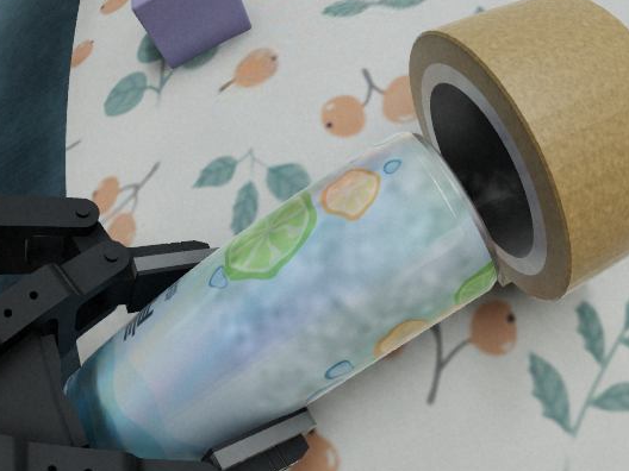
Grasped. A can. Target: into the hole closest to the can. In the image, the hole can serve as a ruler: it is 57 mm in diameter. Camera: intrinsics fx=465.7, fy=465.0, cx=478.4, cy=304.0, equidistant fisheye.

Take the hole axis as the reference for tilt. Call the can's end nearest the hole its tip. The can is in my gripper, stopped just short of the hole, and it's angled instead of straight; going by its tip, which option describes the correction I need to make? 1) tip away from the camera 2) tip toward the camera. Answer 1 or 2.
1
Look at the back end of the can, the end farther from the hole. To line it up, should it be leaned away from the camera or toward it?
Toward it
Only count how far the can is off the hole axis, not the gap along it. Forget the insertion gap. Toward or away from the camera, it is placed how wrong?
Too far away from the camera
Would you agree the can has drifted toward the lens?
No
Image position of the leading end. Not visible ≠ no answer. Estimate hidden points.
[457, 202]
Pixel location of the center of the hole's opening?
[477, 172]
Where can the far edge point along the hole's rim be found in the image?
[455, 185]
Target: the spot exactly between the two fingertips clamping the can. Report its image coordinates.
[251, 347]
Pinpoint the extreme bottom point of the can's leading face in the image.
[498, 272]
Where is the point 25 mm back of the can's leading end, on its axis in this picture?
[386, 245]
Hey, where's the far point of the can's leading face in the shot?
[447, 205]
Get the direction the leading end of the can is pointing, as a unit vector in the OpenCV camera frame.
[0.84, -0.53, 0.08]
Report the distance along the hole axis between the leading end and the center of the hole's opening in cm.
0.75 cm
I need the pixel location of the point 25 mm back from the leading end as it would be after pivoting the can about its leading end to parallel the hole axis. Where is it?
[384, 241]
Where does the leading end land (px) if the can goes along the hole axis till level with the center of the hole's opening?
[478, 191]
